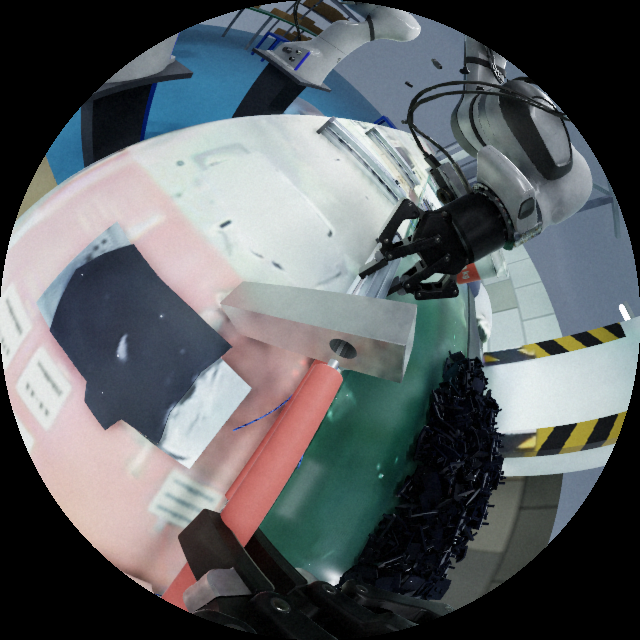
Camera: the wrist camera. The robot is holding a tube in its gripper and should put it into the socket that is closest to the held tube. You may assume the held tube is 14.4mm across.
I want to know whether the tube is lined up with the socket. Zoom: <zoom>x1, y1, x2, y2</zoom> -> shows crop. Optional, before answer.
<zoom>240, 310, 410, 480</zoom>
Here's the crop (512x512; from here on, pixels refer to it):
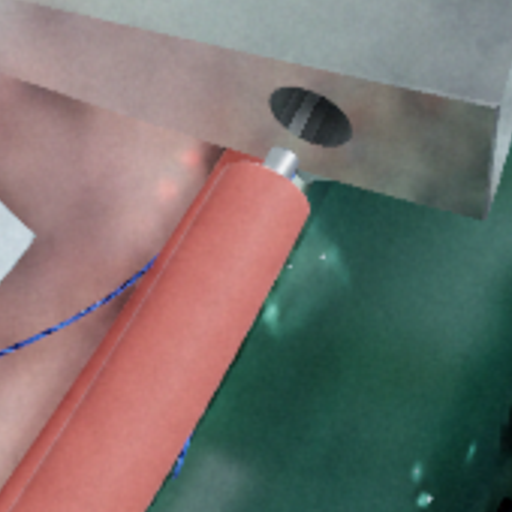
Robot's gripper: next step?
Move the tube 0.0032 m away from the viewer. Then slide it straight in.
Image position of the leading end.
(285, 155)
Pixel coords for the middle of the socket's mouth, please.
(309, 117)
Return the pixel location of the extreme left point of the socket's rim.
(269, 95)
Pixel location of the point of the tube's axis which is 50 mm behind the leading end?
(117, 446)
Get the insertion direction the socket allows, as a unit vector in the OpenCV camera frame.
[0.47, -0.67, 0.57]
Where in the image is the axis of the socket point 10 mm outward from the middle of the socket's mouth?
(283, 164)
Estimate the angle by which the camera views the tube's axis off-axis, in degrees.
61.7 degrees
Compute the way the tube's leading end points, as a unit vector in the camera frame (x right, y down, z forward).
[0.45, -0.68, 0.58]
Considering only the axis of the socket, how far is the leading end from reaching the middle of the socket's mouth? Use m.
0.0100 m
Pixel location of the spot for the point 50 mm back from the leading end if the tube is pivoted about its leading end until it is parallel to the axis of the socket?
(113, 443)
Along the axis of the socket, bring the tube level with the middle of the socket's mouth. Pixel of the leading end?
(312, 107)
